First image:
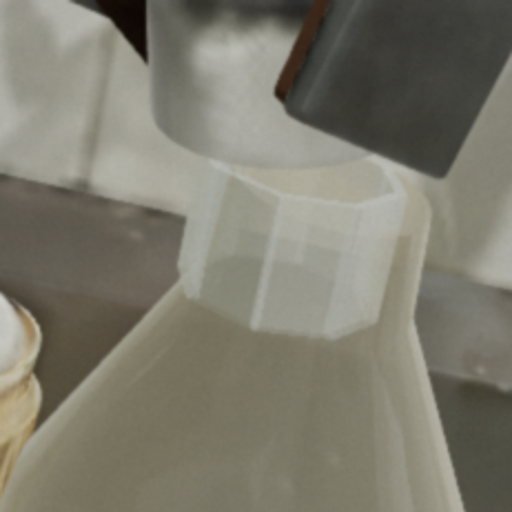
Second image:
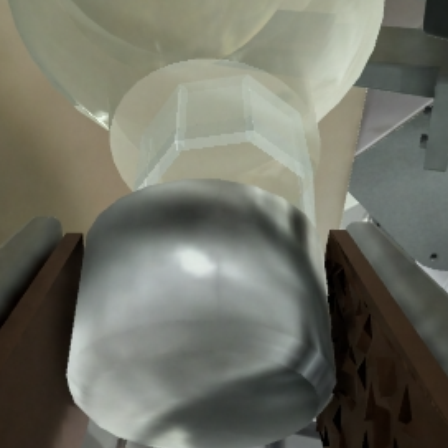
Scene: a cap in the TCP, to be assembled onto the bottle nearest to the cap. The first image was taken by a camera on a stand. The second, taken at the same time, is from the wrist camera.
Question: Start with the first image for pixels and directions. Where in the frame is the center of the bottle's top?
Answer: (305, 165)

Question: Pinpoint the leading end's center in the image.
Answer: (282, 105)

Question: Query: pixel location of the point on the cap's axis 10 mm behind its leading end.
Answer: (282, 24)

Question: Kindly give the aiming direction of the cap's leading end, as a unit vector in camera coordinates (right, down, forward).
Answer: [-0.05, 0.81, 0.58]

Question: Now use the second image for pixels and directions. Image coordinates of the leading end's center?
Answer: (204, 262)

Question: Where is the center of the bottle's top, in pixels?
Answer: (227, 216)

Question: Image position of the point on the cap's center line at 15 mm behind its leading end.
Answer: (201, 368)

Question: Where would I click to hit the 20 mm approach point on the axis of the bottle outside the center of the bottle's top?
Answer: (233, 319)

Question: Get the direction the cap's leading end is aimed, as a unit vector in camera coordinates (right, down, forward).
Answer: [0.00, -0.84, 0.55]

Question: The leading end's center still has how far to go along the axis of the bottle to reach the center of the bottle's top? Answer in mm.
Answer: 6.4 mm

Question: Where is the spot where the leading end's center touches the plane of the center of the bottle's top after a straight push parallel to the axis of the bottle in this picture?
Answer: (203, 233)

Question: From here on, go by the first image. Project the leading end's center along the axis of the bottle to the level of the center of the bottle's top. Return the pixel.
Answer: (270, 157)

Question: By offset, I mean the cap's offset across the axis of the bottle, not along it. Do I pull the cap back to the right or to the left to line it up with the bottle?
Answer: right

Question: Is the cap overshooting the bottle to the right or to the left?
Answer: left

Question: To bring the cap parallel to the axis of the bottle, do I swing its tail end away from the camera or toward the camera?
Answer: away

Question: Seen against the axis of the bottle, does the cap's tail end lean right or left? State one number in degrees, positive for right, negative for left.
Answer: -10.7

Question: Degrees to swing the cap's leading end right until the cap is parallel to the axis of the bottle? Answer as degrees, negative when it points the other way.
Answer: -10.7

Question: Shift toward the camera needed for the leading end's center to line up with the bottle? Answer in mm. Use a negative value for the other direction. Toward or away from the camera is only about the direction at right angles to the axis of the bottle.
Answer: -0.1

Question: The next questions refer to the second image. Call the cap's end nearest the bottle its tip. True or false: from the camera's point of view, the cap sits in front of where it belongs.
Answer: False

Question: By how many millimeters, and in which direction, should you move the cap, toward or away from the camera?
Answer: 2.6 mm toward the camera

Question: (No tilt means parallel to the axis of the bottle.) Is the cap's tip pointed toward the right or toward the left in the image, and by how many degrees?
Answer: Toward the right, 1.7°
